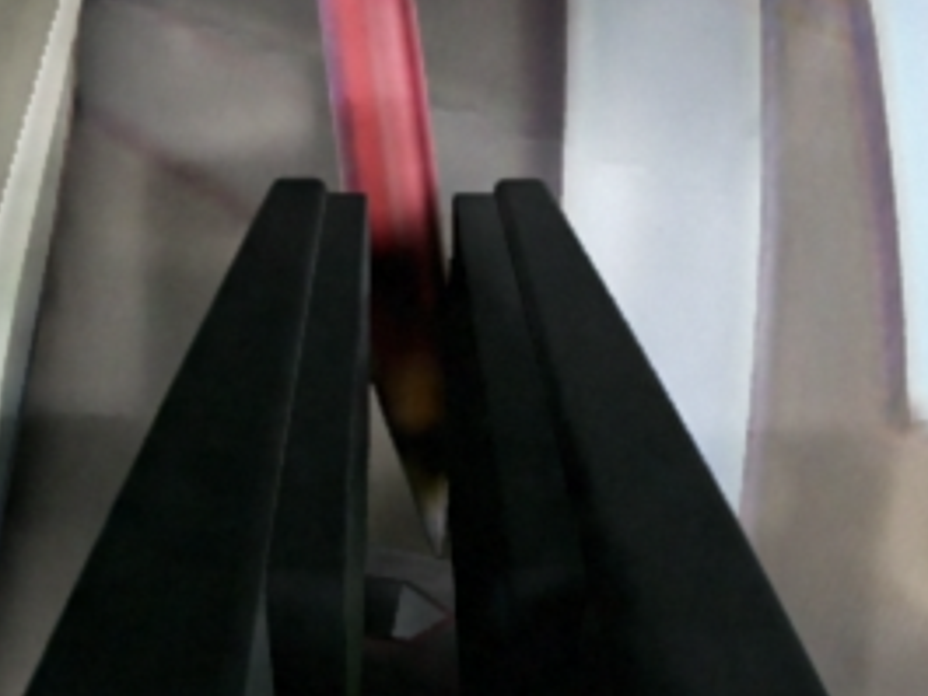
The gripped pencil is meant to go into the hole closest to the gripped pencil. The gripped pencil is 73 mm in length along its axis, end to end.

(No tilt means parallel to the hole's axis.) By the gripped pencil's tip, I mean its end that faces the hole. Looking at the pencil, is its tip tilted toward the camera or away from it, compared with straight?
away

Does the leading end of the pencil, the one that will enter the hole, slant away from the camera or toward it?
away

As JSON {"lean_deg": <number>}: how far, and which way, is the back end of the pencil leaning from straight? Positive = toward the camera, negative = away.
{"lean_deg": 6}

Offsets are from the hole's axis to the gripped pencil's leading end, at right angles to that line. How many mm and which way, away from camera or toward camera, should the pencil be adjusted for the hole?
9.6 mm toward the camera.

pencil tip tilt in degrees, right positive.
17

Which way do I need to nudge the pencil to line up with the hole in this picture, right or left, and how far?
Left, 4.8 mm
